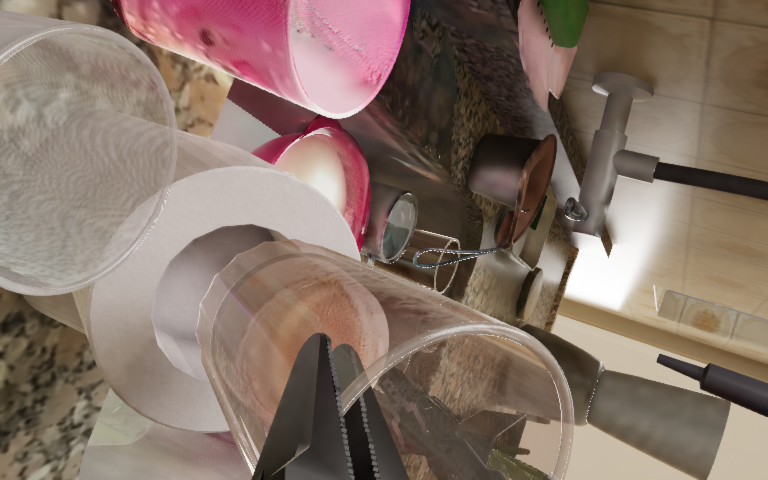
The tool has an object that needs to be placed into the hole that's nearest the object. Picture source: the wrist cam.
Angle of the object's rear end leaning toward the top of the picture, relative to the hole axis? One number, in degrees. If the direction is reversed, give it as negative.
0

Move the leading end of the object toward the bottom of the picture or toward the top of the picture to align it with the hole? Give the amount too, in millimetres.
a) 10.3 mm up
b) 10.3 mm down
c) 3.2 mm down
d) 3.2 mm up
b

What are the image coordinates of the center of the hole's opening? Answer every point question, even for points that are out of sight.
(238, 305)

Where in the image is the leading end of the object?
(276, 317)

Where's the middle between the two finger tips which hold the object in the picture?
(327, 334)

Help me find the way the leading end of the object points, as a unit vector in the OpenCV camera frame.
[-0.48, -0.26, 0.84]

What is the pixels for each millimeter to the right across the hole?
2.8

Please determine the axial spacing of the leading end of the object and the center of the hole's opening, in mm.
38.7 mm

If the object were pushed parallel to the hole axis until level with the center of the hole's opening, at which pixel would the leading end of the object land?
(237, 277)

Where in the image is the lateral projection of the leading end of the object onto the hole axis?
(276, 348)

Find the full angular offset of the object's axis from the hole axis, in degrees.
1°
